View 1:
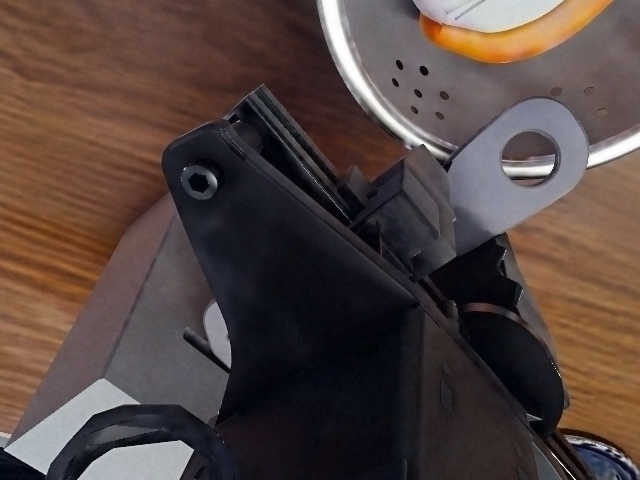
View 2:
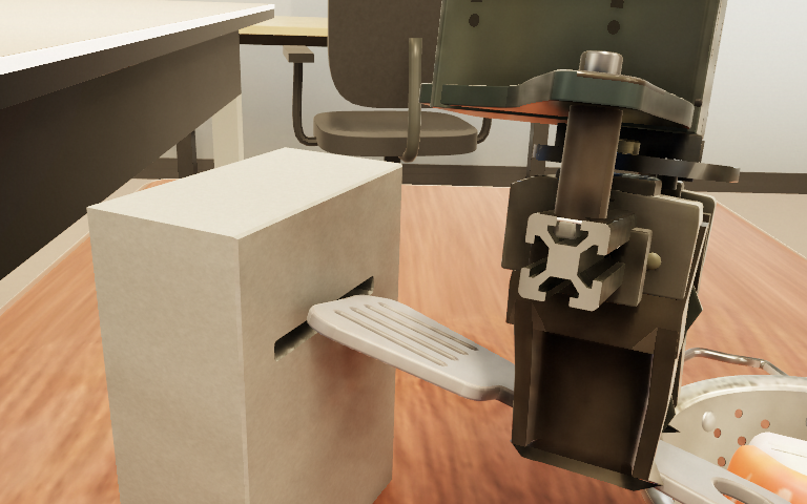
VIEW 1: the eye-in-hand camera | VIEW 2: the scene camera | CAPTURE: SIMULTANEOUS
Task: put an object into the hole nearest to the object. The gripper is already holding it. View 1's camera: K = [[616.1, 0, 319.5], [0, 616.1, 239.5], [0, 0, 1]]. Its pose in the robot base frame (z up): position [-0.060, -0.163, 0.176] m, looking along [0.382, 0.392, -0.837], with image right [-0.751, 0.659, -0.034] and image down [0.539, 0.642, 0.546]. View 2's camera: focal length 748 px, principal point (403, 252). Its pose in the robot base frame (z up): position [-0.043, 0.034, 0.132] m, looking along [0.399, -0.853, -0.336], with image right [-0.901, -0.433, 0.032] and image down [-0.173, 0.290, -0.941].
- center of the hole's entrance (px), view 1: (244, 378)
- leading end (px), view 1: (239, 379)
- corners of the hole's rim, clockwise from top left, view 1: (186, 325), (298, 414), (297, 427), (182, 338)
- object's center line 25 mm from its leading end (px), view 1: (316, 320)
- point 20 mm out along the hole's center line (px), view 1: (302, 341)
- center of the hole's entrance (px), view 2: (329, 314)
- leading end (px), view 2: (336, 302)
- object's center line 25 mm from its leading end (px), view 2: (437, 352)
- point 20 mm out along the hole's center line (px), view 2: (413, 334)
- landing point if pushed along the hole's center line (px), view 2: (333, 302)
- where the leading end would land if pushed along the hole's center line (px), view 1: (237, 380)

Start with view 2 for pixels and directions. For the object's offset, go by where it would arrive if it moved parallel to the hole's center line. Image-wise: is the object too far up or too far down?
Too far up

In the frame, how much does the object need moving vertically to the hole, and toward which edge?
2.8 mm, toward the bottom edge

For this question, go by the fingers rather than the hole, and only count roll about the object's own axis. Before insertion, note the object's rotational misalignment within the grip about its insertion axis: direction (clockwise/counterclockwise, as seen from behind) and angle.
Clockwise, 5°

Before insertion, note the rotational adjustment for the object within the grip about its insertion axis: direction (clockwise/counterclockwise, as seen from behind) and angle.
Counterclockwise, 5°

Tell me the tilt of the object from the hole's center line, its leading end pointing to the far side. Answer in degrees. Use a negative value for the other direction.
-4

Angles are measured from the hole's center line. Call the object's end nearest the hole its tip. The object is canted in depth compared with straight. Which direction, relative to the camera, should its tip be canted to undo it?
Away from the camera

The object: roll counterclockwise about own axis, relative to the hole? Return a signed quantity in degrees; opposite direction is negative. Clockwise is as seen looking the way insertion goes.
-17

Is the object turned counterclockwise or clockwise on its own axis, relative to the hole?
clockwise

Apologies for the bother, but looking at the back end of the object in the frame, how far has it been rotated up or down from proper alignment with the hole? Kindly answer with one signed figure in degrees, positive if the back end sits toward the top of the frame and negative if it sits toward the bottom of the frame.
-12°

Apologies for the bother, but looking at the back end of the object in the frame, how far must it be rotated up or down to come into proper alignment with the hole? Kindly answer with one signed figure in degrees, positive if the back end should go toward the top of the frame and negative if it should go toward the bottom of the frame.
+12°
